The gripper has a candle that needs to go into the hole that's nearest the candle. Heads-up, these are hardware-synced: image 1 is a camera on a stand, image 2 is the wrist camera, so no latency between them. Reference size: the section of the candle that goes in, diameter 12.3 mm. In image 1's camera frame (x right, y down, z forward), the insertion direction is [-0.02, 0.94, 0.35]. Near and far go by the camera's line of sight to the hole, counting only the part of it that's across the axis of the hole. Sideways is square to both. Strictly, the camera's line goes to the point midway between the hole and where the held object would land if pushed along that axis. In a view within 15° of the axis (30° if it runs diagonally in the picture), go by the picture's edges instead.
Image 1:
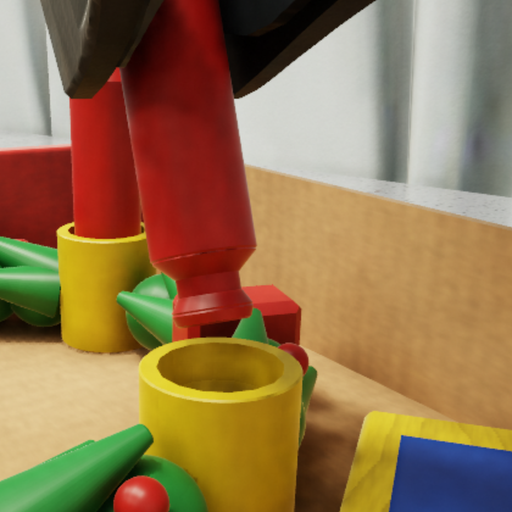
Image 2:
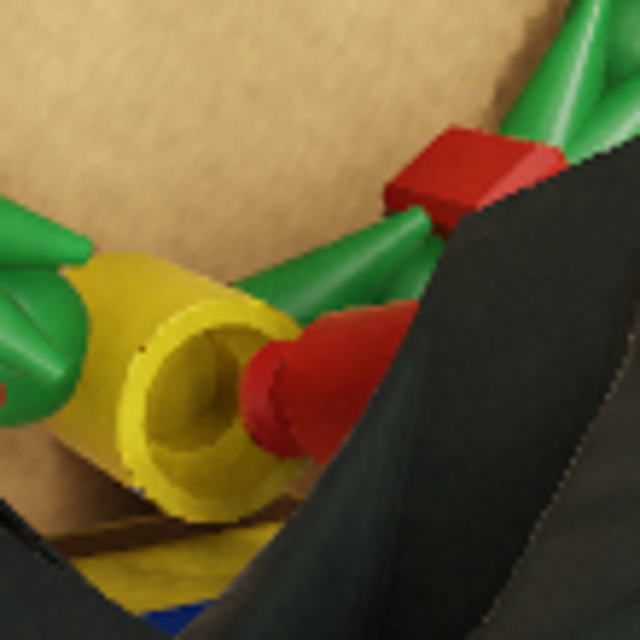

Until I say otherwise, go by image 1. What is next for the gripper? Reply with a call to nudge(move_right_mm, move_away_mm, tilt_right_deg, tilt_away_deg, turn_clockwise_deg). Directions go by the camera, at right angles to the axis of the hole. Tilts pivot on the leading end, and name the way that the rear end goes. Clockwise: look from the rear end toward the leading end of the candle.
nudge(1.1, -3.8, 10, -19, 0)
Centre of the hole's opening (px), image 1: (220, 365)
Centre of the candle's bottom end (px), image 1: (214, 322)
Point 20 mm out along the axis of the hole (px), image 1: (224, 231)
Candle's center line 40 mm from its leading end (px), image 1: (172, 55)
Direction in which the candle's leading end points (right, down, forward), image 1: [0.16, 0.99, 0.02]
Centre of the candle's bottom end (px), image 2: (276, 400)
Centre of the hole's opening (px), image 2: (224, 412)
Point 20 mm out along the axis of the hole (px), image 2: (319, 462)
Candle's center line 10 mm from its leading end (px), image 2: (344, 393)
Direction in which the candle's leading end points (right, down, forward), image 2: [-0.72, 0.26, 0.65]
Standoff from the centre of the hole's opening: 5.3 mm
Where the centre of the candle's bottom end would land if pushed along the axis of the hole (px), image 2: (253, 388)
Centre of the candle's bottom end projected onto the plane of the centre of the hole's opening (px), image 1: (213, 355)
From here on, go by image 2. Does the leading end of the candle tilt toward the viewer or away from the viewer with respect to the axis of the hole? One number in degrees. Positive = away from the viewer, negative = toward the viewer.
-4.8
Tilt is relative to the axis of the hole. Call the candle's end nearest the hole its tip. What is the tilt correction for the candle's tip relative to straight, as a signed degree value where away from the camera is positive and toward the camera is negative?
+4.8°
